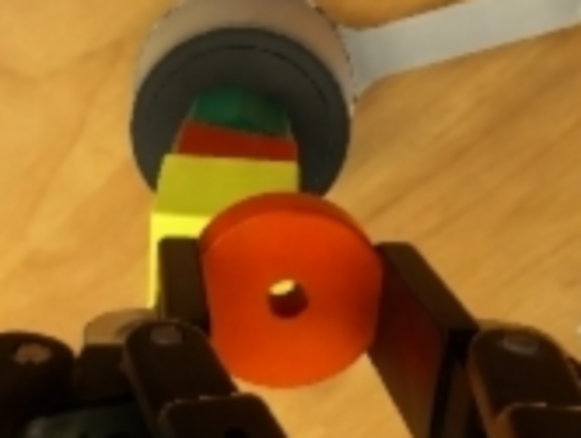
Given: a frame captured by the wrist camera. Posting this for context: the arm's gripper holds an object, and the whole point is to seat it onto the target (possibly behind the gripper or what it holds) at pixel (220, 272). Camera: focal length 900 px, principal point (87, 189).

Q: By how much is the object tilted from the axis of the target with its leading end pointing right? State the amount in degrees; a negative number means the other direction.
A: -8

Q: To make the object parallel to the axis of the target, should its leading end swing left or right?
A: Right

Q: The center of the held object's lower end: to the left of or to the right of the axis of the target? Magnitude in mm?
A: 12.1 mm right

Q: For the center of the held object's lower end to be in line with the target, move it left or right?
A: Left

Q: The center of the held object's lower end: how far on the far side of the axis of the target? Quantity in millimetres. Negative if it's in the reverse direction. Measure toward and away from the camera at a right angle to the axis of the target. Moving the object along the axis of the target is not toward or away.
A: -18.0

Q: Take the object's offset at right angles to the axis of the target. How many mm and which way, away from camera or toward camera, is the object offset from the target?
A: 18.0 mm toward the camera.

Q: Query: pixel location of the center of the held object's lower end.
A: (278, 278)

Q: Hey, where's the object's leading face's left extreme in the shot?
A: (182, 277)

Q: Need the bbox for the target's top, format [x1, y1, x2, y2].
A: [147, 213, 299, 330]

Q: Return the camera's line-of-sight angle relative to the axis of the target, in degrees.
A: 27

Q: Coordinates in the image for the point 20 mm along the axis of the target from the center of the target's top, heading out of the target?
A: (215, 314)

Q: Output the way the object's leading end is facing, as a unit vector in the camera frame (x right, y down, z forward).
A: [0.04, -0.35, 0.94]

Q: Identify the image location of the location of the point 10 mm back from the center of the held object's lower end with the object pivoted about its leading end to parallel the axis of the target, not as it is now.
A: (279, 303)

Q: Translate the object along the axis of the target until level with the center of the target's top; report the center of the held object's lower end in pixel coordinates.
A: (277, 204)

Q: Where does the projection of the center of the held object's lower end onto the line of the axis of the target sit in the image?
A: (211, 355)

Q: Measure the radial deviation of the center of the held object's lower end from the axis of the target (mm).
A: 21.7
